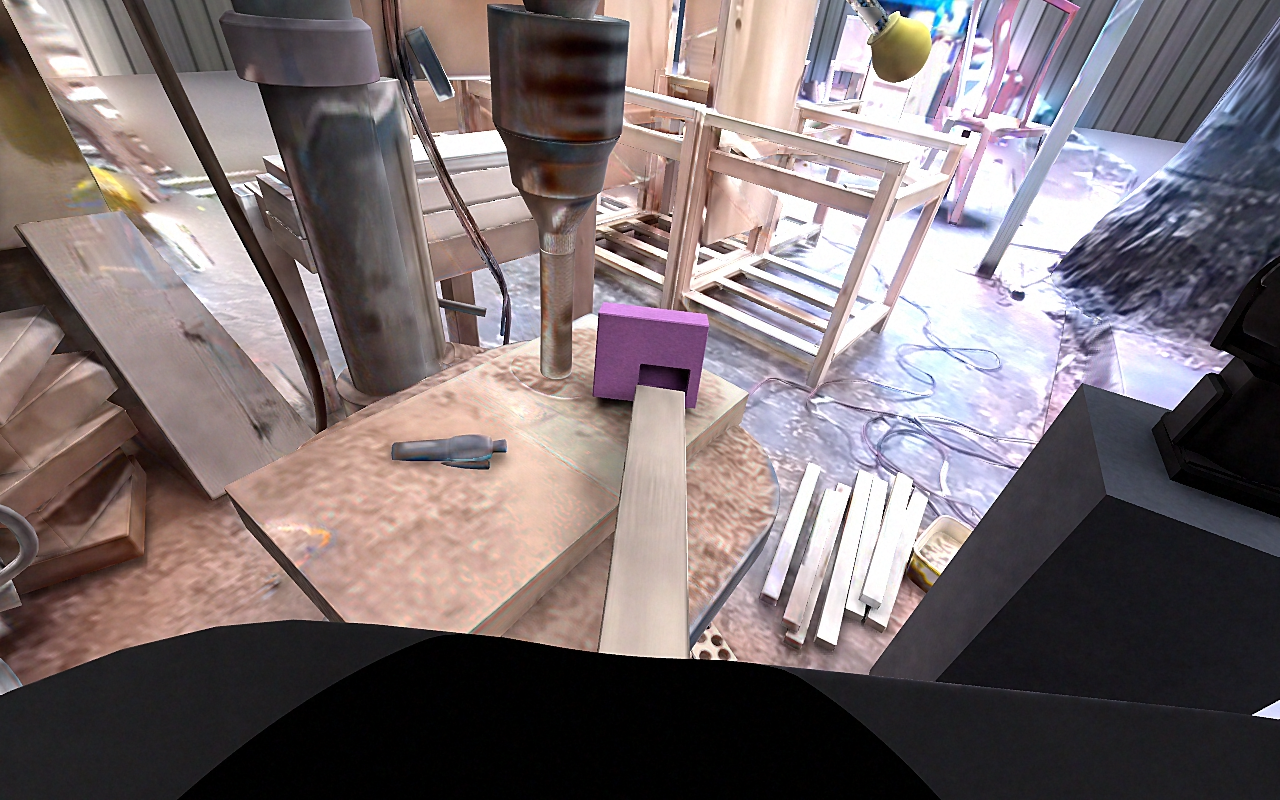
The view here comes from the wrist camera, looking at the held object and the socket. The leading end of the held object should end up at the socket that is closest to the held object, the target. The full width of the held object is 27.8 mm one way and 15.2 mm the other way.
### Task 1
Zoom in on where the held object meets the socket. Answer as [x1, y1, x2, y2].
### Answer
[530, 300, 750, 520]
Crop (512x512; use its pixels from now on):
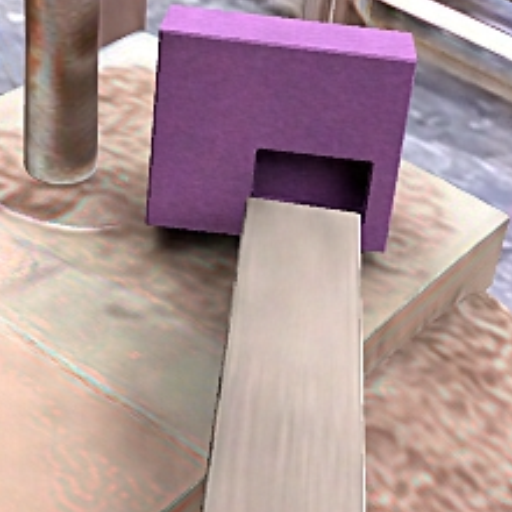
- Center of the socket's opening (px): (310, 186)
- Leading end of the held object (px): (298, 230)
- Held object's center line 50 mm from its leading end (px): (290, 352)
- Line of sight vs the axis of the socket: 23°
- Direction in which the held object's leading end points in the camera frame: [0.06, -0.51, 0.86]
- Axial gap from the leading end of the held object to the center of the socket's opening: 21.3 mm
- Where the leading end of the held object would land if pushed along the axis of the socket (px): (300, 196)
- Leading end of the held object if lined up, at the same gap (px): (309, 220)
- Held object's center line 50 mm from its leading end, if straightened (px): (292, 332)
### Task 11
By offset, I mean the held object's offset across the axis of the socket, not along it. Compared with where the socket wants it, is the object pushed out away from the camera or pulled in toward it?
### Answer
Pushed out
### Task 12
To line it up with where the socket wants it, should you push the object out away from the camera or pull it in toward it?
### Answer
Pull in
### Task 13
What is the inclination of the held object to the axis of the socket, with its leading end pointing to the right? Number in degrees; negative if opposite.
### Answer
0
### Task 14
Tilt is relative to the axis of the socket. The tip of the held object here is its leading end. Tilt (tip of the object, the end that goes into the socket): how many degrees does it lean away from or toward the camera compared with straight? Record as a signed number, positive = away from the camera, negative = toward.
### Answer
-6°
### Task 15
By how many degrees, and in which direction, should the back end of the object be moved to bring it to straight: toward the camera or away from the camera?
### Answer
6°, toward the camera
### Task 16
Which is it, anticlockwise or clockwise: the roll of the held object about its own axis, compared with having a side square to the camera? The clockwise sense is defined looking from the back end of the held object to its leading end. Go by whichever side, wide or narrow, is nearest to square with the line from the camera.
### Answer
Clockwise
